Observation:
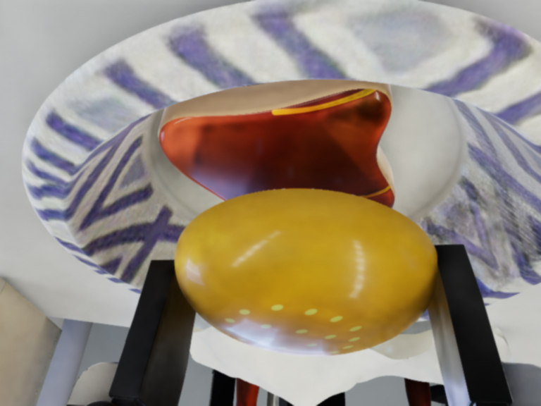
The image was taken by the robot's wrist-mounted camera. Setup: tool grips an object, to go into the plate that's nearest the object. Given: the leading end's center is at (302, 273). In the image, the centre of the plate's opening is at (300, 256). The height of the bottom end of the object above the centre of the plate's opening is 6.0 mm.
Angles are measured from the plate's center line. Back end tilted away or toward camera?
toward
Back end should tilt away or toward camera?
away
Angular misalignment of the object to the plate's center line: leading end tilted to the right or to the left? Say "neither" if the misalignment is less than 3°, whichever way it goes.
neither
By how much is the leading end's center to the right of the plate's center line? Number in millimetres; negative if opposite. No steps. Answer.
0.6
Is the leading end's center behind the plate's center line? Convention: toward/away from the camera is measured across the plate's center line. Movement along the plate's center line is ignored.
No
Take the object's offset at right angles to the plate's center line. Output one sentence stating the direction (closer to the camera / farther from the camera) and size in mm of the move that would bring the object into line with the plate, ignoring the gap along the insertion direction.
Move it 1.4 mm farther from the camera.
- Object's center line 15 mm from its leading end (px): (300, 323)
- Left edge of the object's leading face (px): (179, 267)
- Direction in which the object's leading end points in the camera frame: [0.09, -0.75, 0.66]
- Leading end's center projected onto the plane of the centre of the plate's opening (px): (302, 254)
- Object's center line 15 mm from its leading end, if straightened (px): (301, 326)
